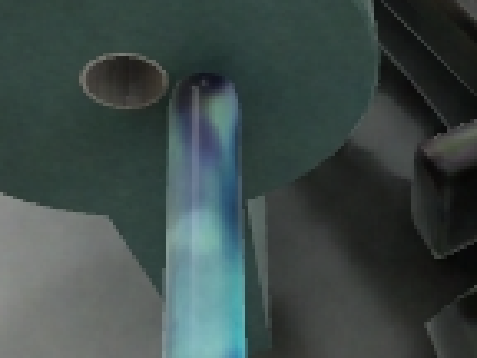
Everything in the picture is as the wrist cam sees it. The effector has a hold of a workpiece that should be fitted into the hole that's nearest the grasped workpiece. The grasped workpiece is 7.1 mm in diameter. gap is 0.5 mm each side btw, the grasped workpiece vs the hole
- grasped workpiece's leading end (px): (204, 86)
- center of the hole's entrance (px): (124, 81)
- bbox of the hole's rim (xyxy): [84, 56, 164, 106]
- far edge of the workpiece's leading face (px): (202, 104)
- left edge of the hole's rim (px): (84, 80)
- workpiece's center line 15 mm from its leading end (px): (204, 222)
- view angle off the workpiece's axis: 58°
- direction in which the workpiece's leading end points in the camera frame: [-0.01, -0.78, 0.63]
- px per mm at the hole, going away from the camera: 6.1
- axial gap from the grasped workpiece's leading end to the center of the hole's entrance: 0.6 mm
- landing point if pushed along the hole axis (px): (204, 82)
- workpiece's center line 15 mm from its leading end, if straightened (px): (202, 213)
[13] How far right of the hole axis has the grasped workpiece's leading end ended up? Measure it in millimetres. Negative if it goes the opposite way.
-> 8.2
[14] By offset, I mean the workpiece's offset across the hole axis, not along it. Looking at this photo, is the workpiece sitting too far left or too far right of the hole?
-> It's sitting too far right.
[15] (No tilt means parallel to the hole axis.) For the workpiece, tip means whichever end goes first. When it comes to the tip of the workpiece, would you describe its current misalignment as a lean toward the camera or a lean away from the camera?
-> Toward
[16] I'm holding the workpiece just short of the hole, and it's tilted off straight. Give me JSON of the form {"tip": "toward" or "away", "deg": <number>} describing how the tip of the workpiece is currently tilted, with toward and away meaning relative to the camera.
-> {"tip": "toward", "deg": 6}
